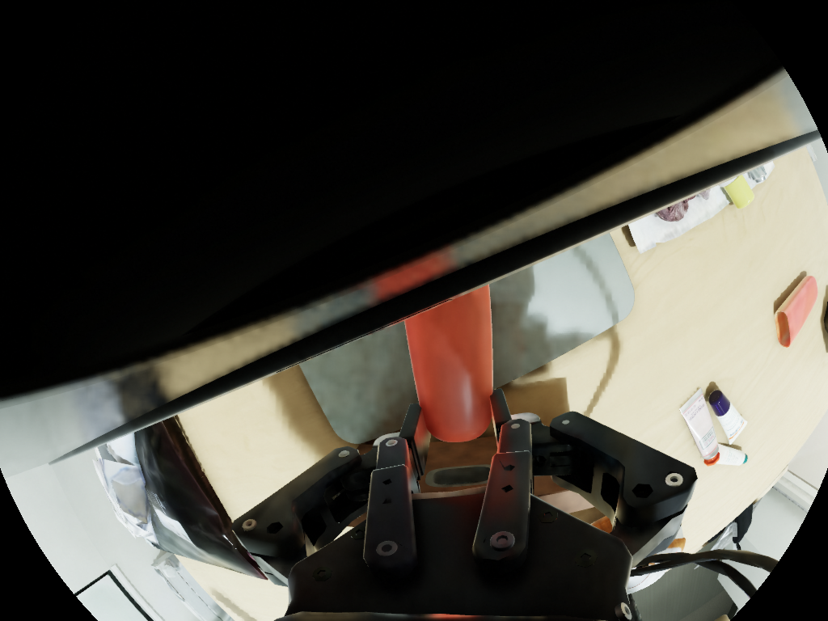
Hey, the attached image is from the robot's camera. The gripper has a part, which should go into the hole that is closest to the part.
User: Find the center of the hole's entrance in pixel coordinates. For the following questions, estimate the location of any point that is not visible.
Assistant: [462, 475]
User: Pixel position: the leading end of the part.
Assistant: [459, 438]
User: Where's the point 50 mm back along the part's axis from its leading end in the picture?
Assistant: [451, 349]
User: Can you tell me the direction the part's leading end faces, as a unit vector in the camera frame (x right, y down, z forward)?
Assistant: [0.12, 0.99, 0.09]
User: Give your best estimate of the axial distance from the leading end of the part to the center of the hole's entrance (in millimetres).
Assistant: 29.8 mm
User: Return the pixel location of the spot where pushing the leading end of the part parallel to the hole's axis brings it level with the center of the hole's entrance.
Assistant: [463, 483]
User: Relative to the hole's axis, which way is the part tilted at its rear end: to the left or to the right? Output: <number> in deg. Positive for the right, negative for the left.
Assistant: 1
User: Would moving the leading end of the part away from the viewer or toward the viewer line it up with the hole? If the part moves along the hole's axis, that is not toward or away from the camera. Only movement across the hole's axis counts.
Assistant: Away
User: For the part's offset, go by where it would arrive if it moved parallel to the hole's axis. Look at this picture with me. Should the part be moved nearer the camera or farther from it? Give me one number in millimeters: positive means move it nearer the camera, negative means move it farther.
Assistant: -8.5 mm
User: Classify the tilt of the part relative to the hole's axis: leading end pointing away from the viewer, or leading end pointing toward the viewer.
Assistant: Away
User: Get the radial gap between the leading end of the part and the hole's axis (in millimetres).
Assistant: 8.5 mm
